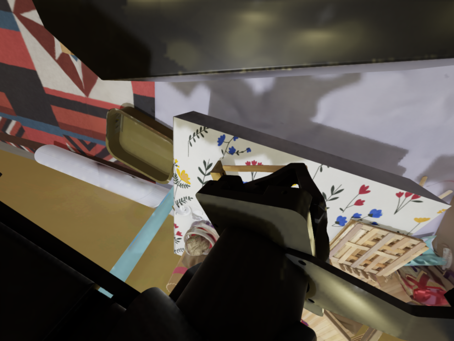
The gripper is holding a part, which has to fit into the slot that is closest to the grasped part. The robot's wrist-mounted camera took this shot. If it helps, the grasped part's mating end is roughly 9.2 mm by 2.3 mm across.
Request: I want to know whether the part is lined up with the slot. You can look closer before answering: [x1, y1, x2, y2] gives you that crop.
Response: [180, 120, 280, 220]
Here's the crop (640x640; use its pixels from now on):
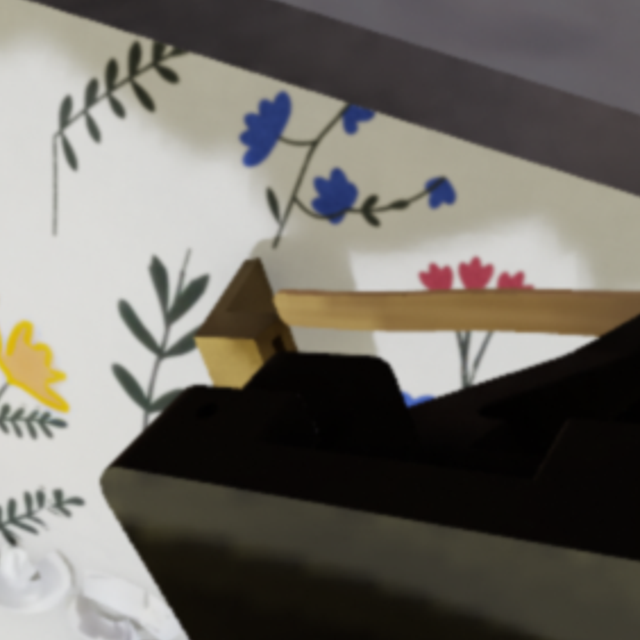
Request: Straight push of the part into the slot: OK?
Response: Not yet. Twist the part 5 deg clockwise, as seen from its rear end. Move the part 11.5 mm toward the bottom of the picture and 16.8 mm to the far side. Then guide it straight in.
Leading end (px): (279, 308)
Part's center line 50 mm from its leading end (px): (468, 309)
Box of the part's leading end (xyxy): [270, 289, 288, 325]
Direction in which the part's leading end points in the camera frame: [-0.77, -0.02, 0.64]
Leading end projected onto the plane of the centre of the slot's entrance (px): (238, 307)
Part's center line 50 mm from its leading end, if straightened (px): (467, 310)
